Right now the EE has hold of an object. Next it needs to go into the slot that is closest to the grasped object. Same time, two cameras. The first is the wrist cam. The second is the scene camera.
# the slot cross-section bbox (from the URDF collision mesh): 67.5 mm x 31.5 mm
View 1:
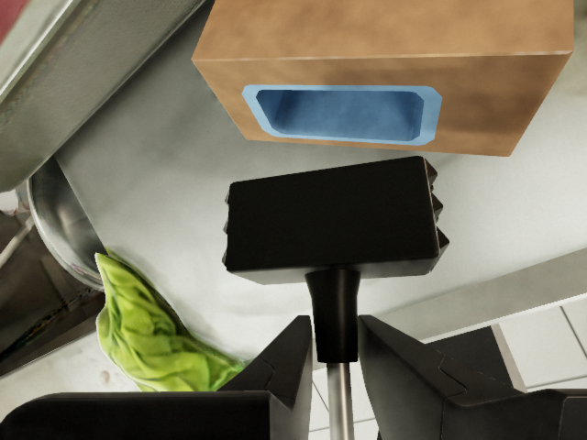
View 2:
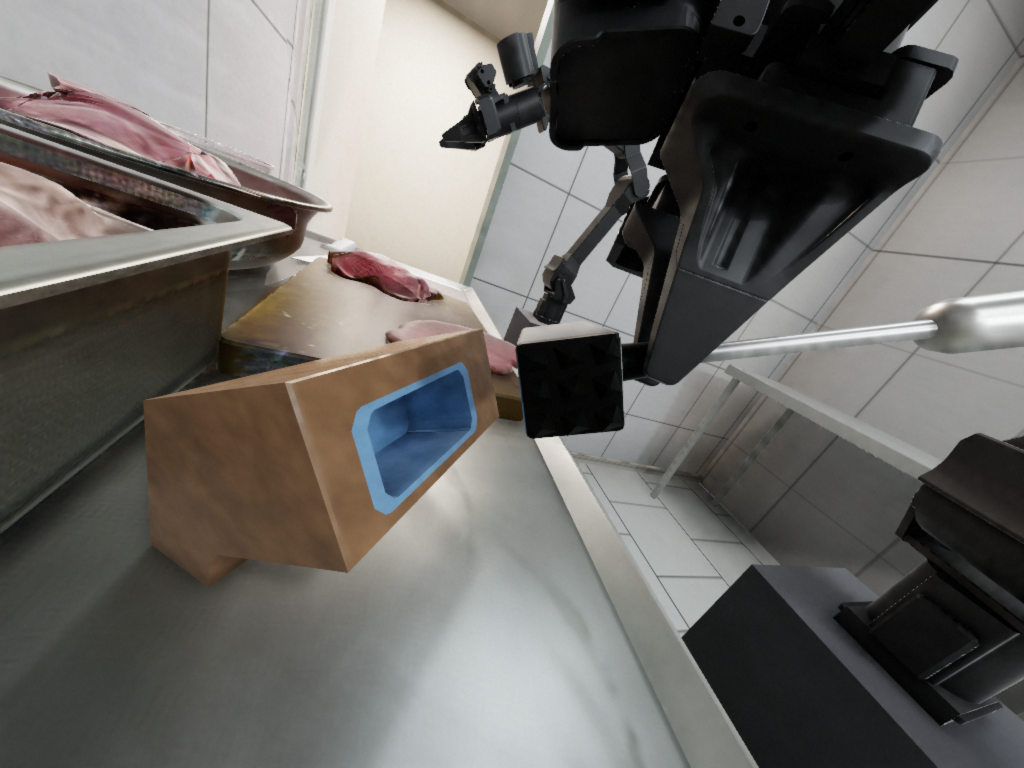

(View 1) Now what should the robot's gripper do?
Tilt the object's tail end 15° left, pivoting on its leading end. Shift the object 3 mm left and 17 mm away from the camera. Then slide it straight in.
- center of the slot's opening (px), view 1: [337, 116]
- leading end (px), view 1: [327, 186]
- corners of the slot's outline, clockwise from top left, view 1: [251, 89], [425, 91], [418, 142], [275, 133]
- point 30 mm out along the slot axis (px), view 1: [321, 179]
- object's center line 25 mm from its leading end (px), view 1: [331, 258]
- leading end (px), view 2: [522, 373]
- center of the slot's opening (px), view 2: [432, 422]
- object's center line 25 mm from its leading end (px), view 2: [589, 366]
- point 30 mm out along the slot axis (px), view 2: [500, 418]
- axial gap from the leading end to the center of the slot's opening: 40 mm
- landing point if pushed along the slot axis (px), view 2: [433, 382]
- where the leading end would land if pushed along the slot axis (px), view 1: [349, 91]
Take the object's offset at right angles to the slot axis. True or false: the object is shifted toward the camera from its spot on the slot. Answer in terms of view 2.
False
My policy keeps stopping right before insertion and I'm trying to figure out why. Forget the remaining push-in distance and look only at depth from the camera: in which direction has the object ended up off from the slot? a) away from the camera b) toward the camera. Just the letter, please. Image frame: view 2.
a
